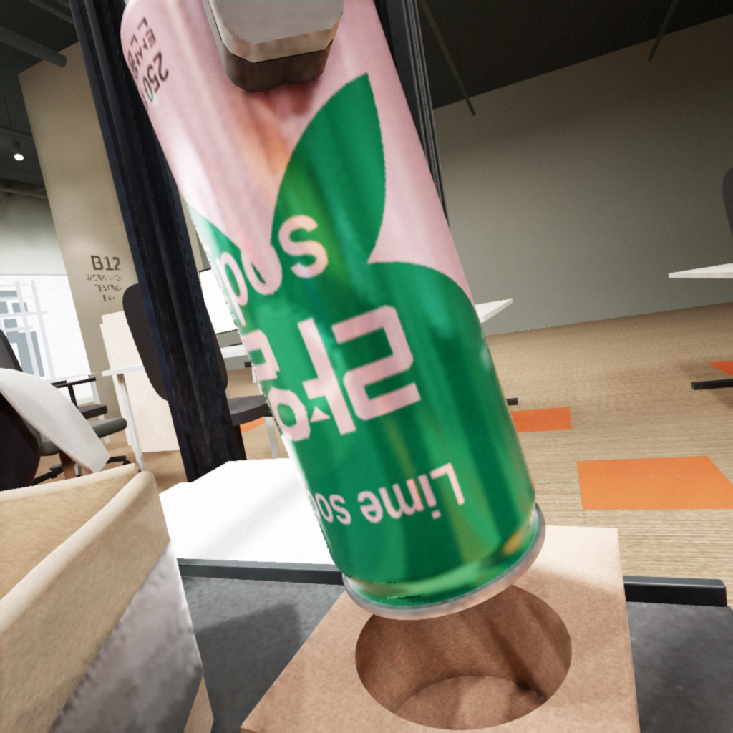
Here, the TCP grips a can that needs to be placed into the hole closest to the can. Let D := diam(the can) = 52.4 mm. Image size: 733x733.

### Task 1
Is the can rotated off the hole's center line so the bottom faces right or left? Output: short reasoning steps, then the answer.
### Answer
Bottom at (441, 544)
50 mm back along its center line: (372, 360)
If it were straight, that would be at (409, 349)
The difference has a component of 38.0 px left
At about 4.21 px/mm, that's 38.0 / 4.21 = 9.0 mm
Its top leans asin(9.0 / 50) = 10° that way, so its bottom points right
=> right

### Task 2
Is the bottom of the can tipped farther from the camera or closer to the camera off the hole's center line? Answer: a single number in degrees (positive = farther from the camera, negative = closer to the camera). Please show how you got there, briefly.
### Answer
If it were straight, the can would be seen about 62° from end-on
It's seen about 60° from end-on
Its top leans 62 - 60 = 2° closer to the camera, so its bottom points farther from the camera
=> 2
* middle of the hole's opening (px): (458, 638)
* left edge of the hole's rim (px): (355, 649)
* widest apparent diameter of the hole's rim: 217 px
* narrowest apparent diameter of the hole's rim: 151 px
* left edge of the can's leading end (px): (345, 573)
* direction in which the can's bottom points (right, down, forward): [0.35, 0.93, 0.15]
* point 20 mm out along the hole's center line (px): (446, 565)
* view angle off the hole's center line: 53°
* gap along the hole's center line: 25.4 mm
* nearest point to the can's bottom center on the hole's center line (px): (443, 545)
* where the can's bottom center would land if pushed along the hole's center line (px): (456, 637)
